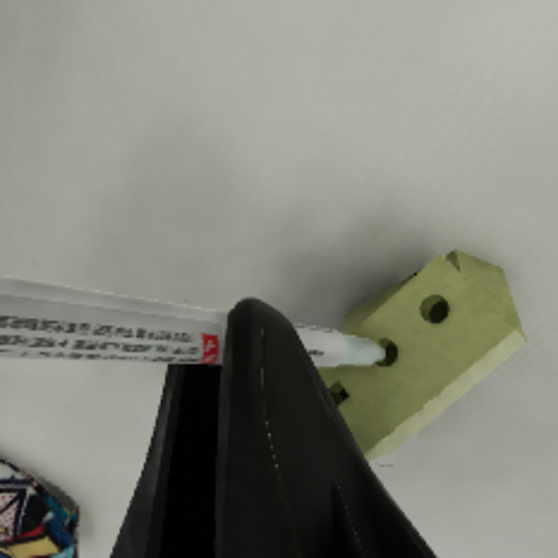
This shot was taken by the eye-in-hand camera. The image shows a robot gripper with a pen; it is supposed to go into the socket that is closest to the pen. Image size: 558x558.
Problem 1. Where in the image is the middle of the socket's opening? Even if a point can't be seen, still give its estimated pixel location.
(384, 352)
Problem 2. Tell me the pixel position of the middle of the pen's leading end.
(385, 353)
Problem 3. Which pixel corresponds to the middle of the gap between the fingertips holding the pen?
(261, 340)
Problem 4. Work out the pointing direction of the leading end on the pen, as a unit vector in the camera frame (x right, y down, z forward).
[0.59, 0.22, 0.78]
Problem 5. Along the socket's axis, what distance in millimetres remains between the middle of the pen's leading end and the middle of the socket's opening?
0.7 mm
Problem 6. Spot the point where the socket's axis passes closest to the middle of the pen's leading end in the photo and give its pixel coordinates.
(383, 352)
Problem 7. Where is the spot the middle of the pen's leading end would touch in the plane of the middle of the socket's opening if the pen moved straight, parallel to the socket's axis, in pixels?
(385, 353)
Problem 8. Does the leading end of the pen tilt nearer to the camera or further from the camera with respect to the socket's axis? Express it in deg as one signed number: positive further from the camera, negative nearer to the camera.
-6
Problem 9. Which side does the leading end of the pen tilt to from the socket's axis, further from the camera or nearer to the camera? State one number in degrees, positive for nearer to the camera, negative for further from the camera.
6
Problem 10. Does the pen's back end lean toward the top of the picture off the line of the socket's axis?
No
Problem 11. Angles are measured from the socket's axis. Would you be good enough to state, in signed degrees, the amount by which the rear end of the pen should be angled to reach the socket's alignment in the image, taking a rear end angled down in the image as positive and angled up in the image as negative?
-4°
